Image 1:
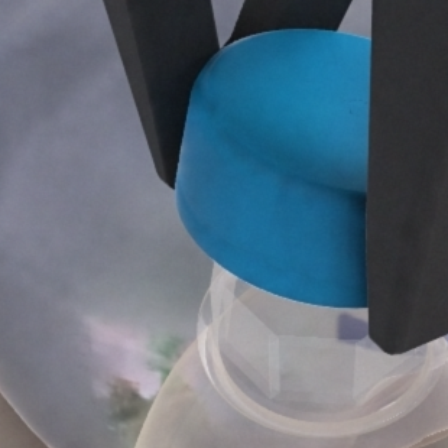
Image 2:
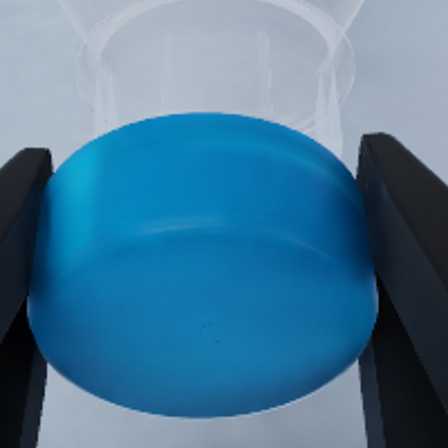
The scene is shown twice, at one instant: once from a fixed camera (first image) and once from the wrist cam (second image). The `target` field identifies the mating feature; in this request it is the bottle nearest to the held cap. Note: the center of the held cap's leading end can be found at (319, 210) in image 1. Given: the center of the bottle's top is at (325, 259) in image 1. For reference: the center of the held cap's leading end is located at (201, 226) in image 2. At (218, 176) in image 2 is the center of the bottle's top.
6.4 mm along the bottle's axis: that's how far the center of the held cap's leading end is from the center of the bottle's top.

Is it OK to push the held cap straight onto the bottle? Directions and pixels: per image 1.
Not yet. Tilt the held cap's back end 10 degrees left and 9 degrees towards the camera, pivoting on its leading end. Shift the held cap 1 mm right and 2 mm towards the camera. Then slide it straight on.
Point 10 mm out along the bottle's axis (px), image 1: (326, 199)
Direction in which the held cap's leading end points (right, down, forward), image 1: [-0.18, 0.74, 0.65]
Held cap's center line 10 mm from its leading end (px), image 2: (202, 302)
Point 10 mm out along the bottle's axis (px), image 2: (220, 259)
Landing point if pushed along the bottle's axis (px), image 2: (200, 173)
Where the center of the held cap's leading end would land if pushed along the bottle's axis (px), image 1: (318, 248)
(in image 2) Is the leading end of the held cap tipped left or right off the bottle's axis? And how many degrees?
0 degrees
